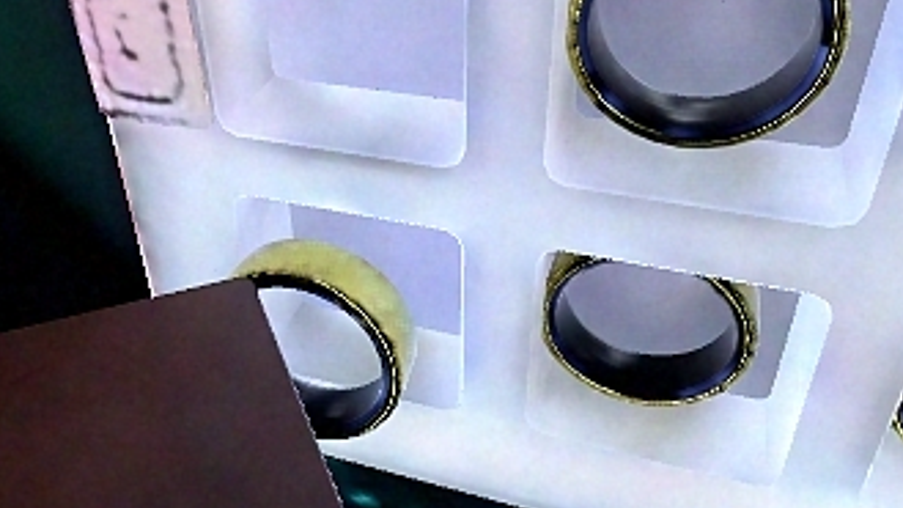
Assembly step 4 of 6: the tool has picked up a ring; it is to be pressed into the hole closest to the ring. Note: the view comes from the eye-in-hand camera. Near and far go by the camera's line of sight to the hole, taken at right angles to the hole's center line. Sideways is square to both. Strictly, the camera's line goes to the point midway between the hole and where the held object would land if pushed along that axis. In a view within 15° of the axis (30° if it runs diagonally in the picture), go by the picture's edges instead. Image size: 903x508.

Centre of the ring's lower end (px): [320, 322]
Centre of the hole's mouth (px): [349, 306]
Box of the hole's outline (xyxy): [231, 193, 461, 411]
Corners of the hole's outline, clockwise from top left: [231, 193], [461, 234], [459, 411], [260, 363]
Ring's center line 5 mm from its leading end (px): [305, 349]
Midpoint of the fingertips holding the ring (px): [142, 384]
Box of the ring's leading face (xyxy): [227, 236, 418, 400]
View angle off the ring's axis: 43 deg
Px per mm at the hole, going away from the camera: 5.8
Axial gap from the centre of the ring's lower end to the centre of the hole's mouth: 4.3 mm
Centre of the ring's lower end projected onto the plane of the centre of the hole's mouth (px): [334, 298]

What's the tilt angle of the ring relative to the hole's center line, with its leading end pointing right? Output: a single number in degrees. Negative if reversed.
-1

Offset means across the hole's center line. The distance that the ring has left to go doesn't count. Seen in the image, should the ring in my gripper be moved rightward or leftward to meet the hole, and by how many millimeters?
Rightward, 2.0 mm

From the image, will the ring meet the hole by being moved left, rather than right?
No

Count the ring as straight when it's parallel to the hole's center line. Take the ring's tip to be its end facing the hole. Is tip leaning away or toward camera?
away

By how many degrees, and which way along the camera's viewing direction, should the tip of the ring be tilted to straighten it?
6° toward the camera
